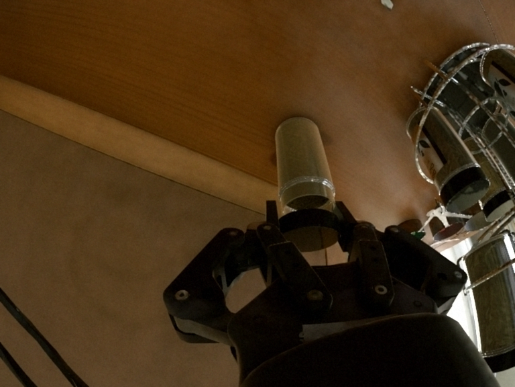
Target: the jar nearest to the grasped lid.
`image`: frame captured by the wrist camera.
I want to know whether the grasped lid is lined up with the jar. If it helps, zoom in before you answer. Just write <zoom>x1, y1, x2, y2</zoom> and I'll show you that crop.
<zoom>230, 160, 360, 290</zoom>
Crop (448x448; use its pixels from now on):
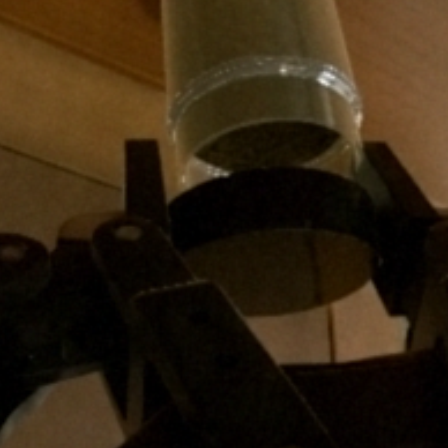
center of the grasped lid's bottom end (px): (265, 223)
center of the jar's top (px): (271, 174)
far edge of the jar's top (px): (276, 221)
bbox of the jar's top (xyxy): [177, 116, 364, 221]
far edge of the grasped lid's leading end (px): (271, 267)
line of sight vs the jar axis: 57 degrees
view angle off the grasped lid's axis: 63 degrees
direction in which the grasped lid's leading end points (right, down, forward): [0.02, -0.81, 0.58]
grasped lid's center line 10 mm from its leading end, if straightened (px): (270, 267)
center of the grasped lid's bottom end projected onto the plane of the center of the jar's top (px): (260, 176)

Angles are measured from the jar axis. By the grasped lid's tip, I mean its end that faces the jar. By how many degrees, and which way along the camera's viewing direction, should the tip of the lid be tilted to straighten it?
2° away from the camera

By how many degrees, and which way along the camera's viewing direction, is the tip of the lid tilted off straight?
2° toward the camera

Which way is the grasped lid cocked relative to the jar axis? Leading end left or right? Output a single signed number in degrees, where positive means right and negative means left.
+1
